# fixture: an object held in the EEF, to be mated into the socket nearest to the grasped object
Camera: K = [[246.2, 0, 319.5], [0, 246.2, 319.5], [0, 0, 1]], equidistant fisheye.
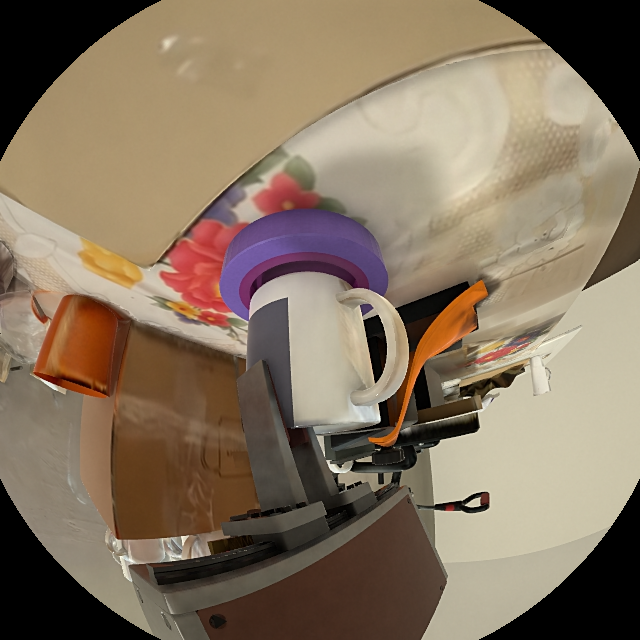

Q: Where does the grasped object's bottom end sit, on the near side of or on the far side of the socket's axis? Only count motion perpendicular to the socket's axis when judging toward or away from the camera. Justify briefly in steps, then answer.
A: Leading end at [304, 302], socket at [304, 296]
Gap along the axis ≈ 3.1 mm
Pushed straight in, it lands at [303, 299]
Its miss has a component of 2.7 px to the far side
Scale that way ≈ 0.71 px/mm
Offset = 2.7 / 0.71 = 3.8 mm
So: Far side
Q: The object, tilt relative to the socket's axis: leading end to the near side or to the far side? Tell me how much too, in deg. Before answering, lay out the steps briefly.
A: If it were straight, the object would be seen about 59° from end-on
It's seen about 56° from end-on
Its rear end leans 59 - 56 = 3° to the near side, so its leading end points to the far side
So: Far side, 3°
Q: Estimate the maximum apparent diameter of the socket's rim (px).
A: 109 px
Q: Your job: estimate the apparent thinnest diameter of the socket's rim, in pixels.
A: 61 px
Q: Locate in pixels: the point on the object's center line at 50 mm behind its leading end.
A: [308, 365]
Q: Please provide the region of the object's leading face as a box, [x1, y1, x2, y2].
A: [253, 270, 353, 326]
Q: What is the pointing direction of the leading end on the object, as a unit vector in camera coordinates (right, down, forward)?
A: [-0.09, -0.87, 0.49]
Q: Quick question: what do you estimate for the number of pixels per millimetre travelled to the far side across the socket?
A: 0.7
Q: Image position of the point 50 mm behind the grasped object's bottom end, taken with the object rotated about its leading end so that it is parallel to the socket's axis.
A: [307, 366]
